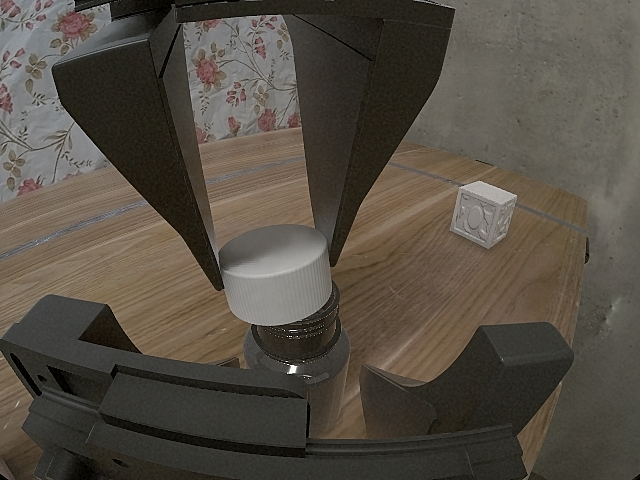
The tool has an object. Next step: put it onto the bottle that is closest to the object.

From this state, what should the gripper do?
Swing the object's top 8° right and 4° toward the camera, pivoting on its bottom. Move the object 6.0 mm right and 5.0 mm away from the camera. Then push it straight on.
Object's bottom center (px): (279, 291)
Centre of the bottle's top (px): (296, 291)
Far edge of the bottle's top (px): (294, 266)
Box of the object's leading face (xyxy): [228, 265, 332, 326]
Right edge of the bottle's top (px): (340, 289)
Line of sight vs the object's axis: 56°
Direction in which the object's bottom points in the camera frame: [0.10, 0.90, 0.43]
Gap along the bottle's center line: 3.7 mm
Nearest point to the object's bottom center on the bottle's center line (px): (295, 283)
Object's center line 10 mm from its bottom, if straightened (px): (278, 268)
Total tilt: 9°
